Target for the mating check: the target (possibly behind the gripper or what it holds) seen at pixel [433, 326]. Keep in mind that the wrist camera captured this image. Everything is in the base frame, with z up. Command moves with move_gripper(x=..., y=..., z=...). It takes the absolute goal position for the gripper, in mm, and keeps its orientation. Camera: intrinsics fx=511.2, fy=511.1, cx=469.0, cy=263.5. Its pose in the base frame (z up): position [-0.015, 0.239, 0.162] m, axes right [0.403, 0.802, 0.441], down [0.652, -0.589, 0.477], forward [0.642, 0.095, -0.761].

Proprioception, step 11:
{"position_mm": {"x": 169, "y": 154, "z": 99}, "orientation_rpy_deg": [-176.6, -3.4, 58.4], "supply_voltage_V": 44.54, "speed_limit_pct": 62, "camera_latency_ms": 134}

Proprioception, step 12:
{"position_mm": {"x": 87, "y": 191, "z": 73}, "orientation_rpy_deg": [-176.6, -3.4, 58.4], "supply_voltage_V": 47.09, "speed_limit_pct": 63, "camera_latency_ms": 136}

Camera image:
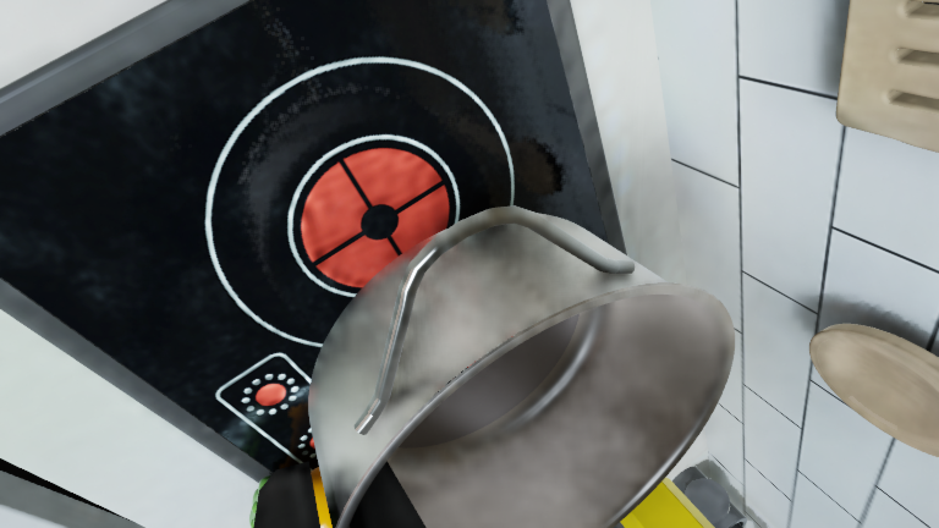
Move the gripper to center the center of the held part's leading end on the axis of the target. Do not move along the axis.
move_gripper(x=107, y=184, z=73)
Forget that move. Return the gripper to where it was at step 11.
move_gripper(x=169, y=154, z=99)
